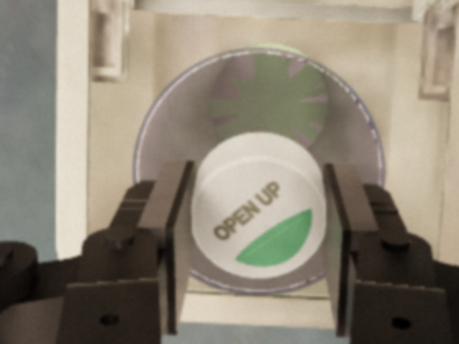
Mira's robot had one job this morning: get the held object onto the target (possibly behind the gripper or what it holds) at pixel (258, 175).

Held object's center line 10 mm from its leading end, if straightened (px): [258, 202]
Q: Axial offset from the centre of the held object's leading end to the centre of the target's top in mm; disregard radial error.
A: Can't tell exactly from nearly end-on: about 16 to 35 mm. A look from the side would settle it.
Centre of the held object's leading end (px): [259, 192]
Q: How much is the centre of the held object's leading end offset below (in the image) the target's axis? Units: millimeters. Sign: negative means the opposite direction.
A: 0
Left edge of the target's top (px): [131, 175]
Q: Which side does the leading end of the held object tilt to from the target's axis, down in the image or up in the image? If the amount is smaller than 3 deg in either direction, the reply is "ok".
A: Up
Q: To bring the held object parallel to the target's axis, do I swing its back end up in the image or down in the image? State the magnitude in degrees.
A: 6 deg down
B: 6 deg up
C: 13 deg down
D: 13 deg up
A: D
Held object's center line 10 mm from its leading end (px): [258, 212]
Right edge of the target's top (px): [386, 175]
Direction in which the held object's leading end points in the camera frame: [-0.01, -0.34, 0.94]
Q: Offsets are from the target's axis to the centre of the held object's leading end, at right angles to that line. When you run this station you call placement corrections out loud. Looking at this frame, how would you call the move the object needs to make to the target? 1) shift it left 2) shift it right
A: 1
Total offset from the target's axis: 1 mm
